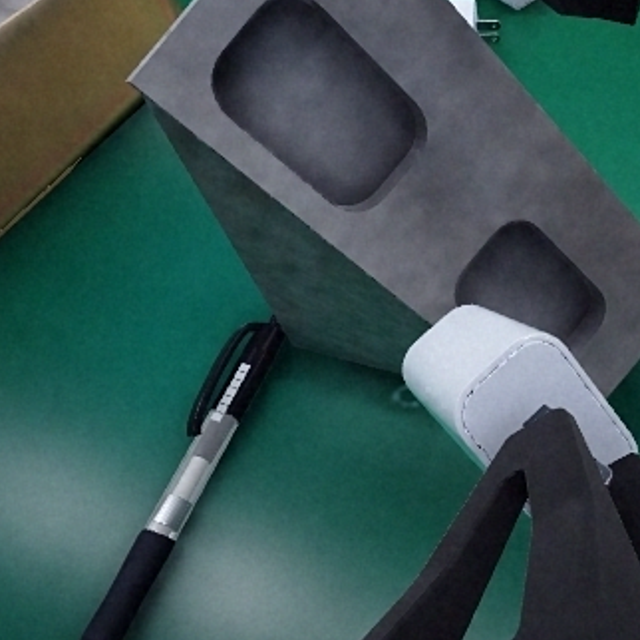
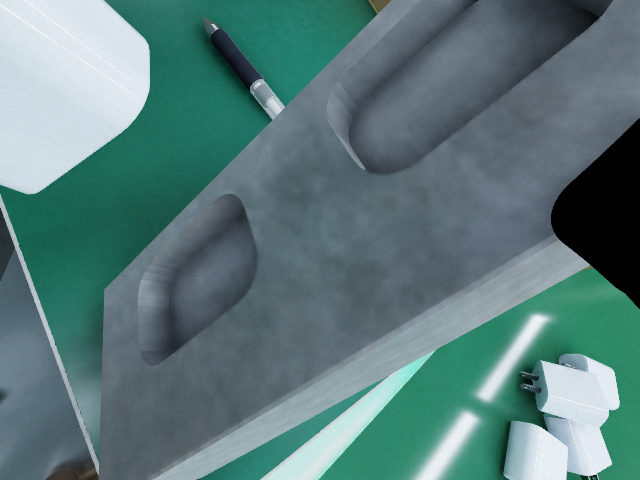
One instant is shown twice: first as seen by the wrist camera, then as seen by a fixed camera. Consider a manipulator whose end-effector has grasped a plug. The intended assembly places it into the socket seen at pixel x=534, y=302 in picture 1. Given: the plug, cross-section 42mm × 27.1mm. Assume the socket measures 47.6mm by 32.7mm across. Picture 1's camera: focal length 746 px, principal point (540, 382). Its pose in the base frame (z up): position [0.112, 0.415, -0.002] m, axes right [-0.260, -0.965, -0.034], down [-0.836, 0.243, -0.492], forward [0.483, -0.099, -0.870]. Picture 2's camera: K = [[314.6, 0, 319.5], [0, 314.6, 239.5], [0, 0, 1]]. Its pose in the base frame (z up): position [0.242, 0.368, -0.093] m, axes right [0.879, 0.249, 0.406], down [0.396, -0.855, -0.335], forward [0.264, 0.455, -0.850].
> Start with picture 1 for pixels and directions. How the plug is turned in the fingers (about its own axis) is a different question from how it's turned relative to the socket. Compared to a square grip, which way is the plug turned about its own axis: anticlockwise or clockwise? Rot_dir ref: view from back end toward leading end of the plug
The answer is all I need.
clockwise
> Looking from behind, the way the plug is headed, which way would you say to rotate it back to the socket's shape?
Counterclockwise.
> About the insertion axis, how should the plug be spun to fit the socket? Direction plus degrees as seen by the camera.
CCW 11.0°
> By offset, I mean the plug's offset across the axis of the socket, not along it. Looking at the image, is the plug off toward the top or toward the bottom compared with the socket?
It's off toward the bottom of the image.
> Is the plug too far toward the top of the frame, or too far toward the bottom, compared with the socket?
Too far toward the bottom
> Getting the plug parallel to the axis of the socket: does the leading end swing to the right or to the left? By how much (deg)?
left, 0.9°
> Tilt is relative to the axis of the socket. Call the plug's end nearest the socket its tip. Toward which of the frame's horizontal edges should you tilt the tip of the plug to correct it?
Toward the top edge
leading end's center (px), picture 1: (482, 389)
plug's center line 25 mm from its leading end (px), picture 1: (520, 415)
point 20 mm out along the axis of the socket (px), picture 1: (564, 322)
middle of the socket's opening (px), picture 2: (188, 277)
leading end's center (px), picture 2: (86, 118)
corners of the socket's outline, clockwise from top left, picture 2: (136, 276), (235, 180), (267, 279), (140, 378)
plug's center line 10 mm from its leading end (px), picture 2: (32, 87)
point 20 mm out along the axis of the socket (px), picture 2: (107, 258)
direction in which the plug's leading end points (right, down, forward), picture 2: [0.43, 0.30, 0.85]
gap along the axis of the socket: 31.1 mm
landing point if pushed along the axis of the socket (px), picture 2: (203, 180)
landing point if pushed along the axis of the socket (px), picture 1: (443, 348)
